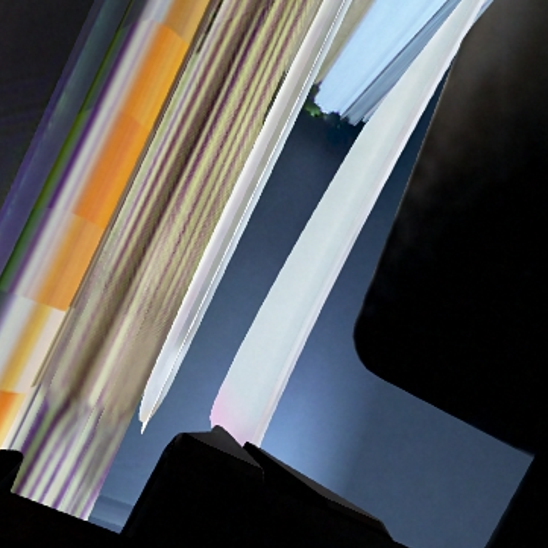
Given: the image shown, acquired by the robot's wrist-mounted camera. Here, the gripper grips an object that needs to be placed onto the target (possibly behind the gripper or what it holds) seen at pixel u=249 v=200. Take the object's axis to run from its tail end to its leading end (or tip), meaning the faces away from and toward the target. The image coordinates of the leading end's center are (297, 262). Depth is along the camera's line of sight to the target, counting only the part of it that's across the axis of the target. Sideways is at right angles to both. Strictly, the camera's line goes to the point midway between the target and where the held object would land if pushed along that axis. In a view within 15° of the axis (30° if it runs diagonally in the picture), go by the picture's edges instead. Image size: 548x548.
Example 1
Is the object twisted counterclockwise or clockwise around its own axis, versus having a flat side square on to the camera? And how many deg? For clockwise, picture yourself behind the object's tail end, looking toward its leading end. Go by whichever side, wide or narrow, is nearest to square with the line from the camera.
Clockwise, 14 degrees

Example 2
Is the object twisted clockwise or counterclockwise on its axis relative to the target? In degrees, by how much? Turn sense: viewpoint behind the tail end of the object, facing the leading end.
Counterclockwise, 4 degrees

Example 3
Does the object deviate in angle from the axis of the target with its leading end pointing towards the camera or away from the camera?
Away

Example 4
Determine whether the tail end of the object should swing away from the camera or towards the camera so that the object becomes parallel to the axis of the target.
Away

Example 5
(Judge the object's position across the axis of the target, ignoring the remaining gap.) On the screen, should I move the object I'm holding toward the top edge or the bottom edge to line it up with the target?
top

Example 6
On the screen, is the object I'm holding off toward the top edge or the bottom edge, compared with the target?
bottom

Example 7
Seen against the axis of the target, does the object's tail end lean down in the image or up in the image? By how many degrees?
0 degrees

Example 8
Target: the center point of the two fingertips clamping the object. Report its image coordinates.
(222, 443)

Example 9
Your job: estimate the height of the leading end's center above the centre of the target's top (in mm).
32.3 mm

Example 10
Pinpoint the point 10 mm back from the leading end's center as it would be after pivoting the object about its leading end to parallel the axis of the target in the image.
(314, 272)

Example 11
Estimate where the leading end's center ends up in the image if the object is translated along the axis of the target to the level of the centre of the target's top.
(236, 227)
